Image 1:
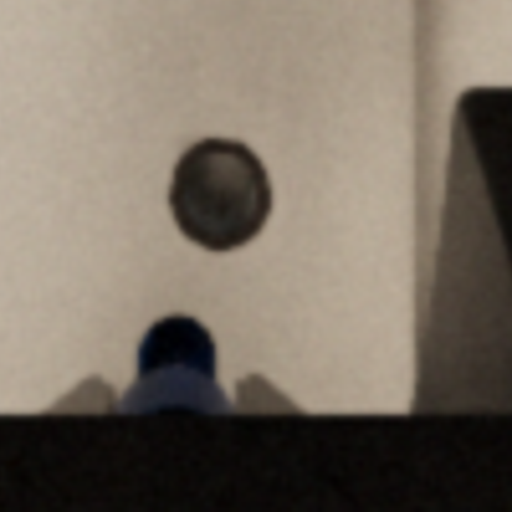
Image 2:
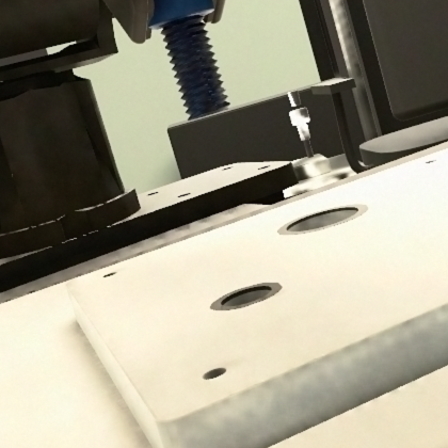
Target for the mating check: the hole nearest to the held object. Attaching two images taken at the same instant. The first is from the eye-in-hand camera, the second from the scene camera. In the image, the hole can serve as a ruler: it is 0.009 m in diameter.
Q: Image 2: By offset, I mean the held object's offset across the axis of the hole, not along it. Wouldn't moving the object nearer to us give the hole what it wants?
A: Yes
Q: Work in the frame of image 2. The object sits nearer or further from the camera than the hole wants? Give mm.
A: Further, 6.8 mm.
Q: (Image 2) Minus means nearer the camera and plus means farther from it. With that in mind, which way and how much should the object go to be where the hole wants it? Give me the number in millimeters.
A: -6.8 mm
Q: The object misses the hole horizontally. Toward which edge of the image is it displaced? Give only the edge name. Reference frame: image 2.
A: right
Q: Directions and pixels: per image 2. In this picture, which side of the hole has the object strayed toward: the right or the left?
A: It has strayed toward the right.
